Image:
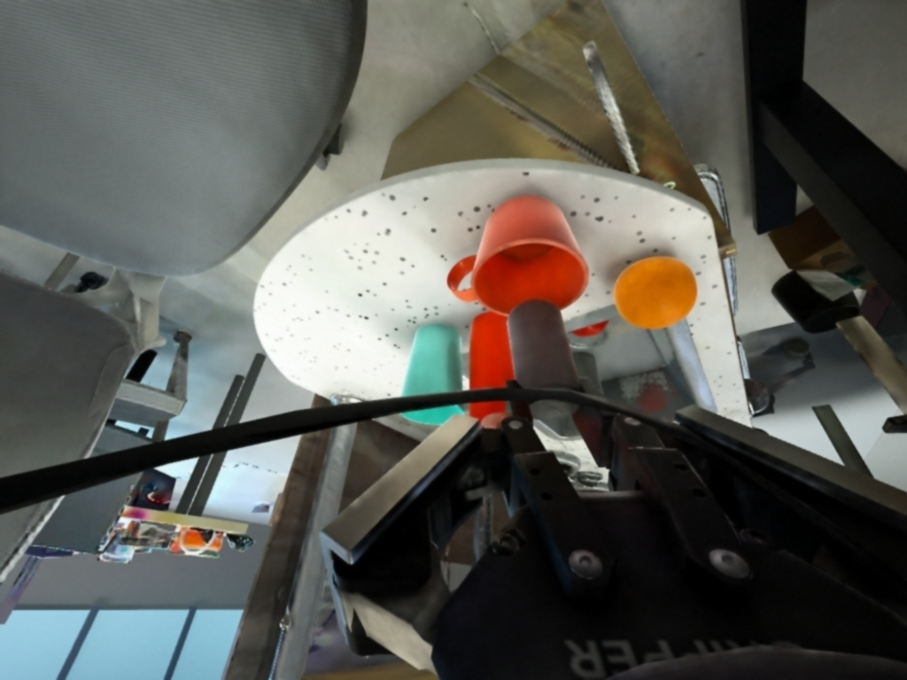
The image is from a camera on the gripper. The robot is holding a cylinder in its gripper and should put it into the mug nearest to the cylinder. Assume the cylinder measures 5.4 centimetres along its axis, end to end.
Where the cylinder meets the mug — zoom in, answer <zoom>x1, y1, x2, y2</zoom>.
<zoom>360, 200, 650, 490</zoom>
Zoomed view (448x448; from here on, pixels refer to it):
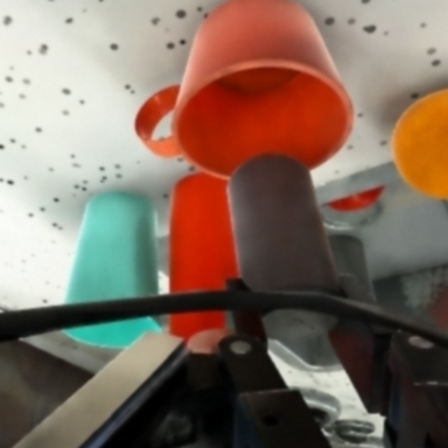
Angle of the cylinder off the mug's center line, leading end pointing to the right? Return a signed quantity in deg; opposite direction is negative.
-5
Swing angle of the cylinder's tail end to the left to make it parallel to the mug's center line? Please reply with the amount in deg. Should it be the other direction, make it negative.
5
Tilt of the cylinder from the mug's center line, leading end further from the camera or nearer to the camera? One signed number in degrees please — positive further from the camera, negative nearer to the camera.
3
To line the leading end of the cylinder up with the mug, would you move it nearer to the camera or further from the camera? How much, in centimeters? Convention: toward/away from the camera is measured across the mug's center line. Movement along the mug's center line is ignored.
1.2 cm nearer
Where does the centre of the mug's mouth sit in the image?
[259, 130]
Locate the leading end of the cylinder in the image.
[267, 176]
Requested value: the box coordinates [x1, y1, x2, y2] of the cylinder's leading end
[230, 150, 304, 199]
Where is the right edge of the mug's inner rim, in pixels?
[346, 121]
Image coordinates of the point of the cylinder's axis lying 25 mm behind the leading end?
[279, 237]
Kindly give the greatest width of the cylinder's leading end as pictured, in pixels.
75
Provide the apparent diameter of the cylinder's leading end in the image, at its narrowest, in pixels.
48
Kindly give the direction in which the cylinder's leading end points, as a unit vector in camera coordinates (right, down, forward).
[-0.02, -0.79, 0.61]
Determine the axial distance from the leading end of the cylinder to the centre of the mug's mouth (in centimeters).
1.0
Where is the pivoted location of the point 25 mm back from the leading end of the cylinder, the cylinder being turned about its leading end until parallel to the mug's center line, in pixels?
[271, 240]
